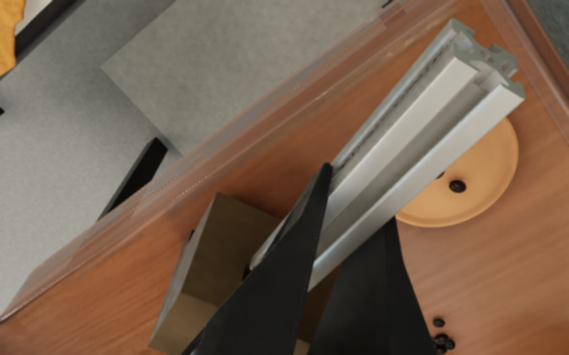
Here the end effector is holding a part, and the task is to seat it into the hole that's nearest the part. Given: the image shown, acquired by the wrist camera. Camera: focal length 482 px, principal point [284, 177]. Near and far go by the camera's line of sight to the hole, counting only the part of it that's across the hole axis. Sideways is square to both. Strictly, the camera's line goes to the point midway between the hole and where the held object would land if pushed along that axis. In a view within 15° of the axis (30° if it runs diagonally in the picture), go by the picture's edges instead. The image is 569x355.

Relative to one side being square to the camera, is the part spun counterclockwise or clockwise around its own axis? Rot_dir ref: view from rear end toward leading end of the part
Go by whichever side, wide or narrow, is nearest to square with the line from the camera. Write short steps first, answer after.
Across its leading end, its midline runs from [246, 274] to [289, 294]
Square to the camera, that would run from [251, 267] to [285, 301]
So it's rolled about 24° counterclockwise
So: counterclockwise
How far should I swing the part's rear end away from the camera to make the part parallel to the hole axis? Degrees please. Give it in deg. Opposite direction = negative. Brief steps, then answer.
If it were straight, the part would be seen about 42° from end-on
It's seen about 36° from end-on
Its rear end leans 42 - 36 = 6° towards the camera, so its leading end points away from the camera
So: 6
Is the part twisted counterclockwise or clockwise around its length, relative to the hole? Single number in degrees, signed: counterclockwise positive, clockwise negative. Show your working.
Across its leading end, its midline runs from [246, 274] to [289, 294]
Matched to the hole, that would run from [246, 274] to [289, 293]
So it's rolled about 2° clockwise
So: -2
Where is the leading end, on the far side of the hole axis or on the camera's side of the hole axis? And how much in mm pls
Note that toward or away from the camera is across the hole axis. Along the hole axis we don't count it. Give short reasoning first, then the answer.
Leading end at [268, 284], hole at [264, 290]
Gap along the axis ≈ 8.3 mm
Pushed straight in, it lands at [260, 293]
Its miss has a component of 5.2 px towards the camera
Scale that way ≈ 1.71 px/mm
Offset = 5.2 / 1.71 = 3.0 mm
So: camera's side, 3.0 mm
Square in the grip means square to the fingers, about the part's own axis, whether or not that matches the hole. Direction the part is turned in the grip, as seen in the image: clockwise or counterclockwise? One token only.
clockwise
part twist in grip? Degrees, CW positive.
+3°
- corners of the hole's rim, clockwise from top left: [246, 262], [288, 280], [282, 319], [236, 301]
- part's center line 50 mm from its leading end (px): [323, 226]
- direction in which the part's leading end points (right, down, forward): [-0.43, 0.58, 0.69]
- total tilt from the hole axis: 7 degrees
